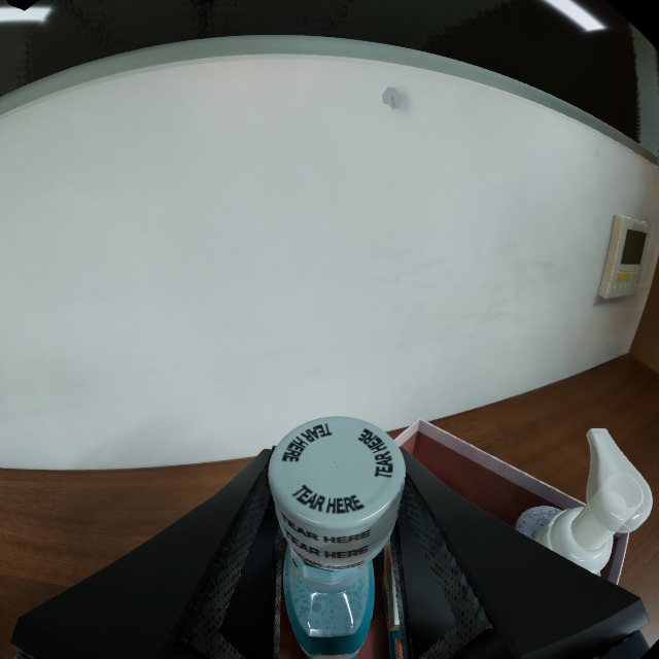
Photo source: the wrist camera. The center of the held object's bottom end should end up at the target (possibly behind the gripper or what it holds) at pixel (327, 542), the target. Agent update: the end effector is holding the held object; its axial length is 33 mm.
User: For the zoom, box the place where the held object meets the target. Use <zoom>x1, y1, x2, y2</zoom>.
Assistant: <zoom>200, 380, 470, 650</zoom>
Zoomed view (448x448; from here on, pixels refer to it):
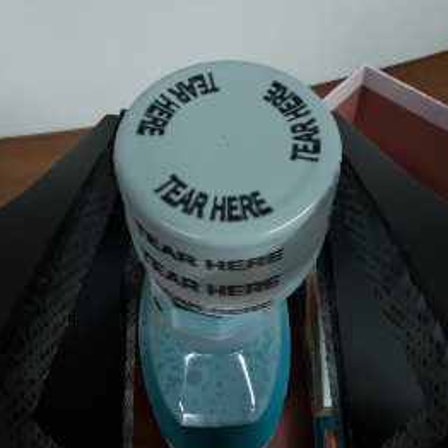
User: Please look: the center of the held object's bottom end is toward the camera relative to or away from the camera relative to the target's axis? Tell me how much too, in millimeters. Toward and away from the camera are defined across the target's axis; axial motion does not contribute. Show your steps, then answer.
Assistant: Lower end at (228, 236), target at (212, 269)
Gap along the axis ≈ 21.1 mm
Pushed straight on, it lands at (227, 283)
Its miss has a component of 13.2 px toward the camera
Scale that way ≈ 4.06 px/mm
Offset = 13.2 / 4.06 = 3.3 mm
=> Toward, 3.3 mm
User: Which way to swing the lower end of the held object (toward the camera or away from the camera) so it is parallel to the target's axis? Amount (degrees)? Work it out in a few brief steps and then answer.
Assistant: If it were straight, the held object would be seen about 29° from end-on
It's seen about 24° from end-on
Its back end leans 29 - 24 = 5° toward the camera, so its lower end points away from the camera
=> Toward, 5°
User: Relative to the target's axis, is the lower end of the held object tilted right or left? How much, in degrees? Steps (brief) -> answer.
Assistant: Lower end at (228, 236)
30 mm back along its center line: (227, 149)
If it were straight, that would be at (230, 132)
The difference has a component of 3.0 px left
At about 7.26 px/mm, that's 3.0 / 7.26 = 0.4 mm
Its back end leans asin(0.4 / 30) = 1° that way, so its lower end points right
=> Right, 1°
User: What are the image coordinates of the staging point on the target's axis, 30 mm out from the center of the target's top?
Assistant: (210, 195)
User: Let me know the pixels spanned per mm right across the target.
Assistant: 4.8
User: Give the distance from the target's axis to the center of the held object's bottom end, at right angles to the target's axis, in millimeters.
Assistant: 4.5 mm
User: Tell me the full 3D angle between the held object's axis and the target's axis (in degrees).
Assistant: 6°
